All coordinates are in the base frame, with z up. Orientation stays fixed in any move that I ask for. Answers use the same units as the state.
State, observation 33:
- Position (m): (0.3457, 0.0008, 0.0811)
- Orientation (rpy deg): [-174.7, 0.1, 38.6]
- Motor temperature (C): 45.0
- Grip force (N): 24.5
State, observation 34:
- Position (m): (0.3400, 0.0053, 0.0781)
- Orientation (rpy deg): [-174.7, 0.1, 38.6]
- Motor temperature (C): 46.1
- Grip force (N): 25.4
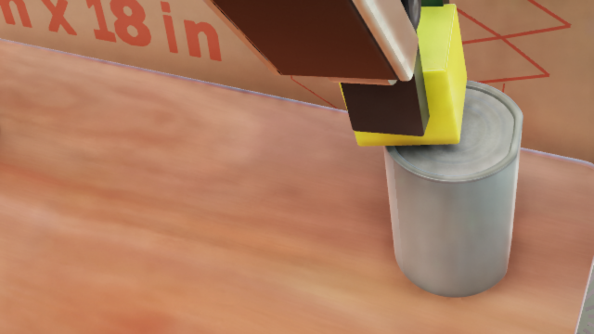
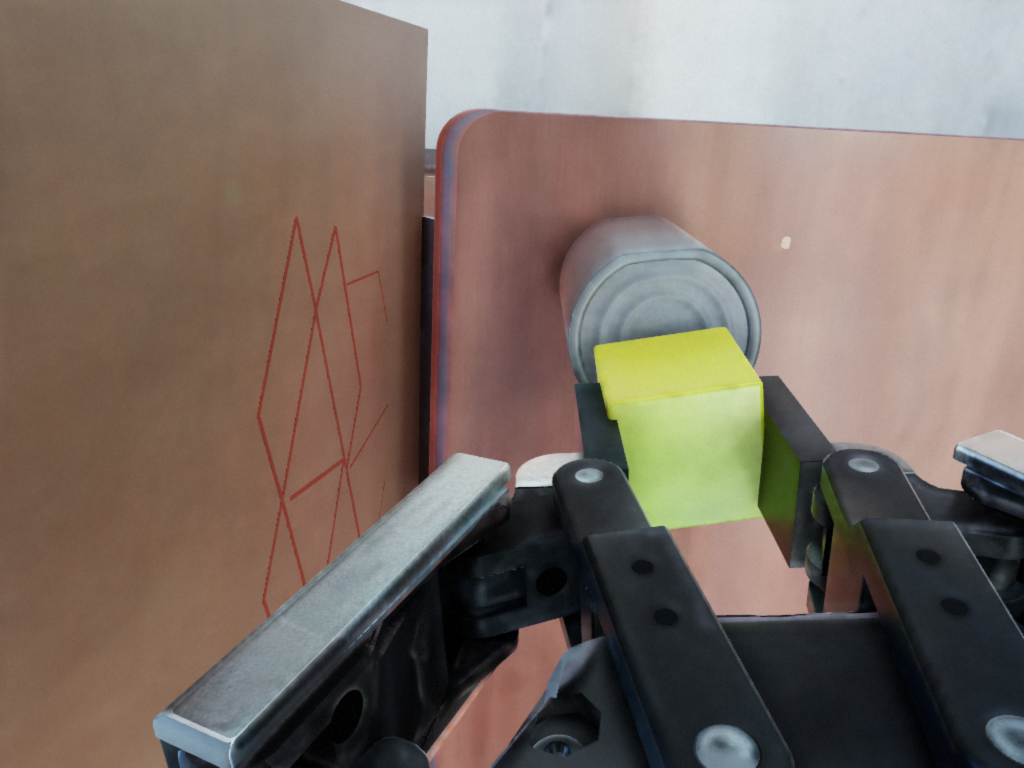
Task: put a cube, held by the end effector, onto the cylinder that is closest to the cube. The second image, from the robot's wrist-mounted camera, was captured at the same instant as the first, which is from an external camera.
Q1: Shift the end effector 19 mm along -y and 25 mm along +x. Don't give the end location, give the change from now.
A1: (0.0250, -0.0190, 0.0000)

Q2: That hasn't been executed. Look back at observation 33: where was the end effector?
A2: (0.3457, 0.0008, 0.0811)

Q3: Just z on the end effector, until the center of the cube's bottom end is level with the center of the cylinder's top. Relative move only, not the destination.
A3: (0.0000, 0.0000, -0.0048)
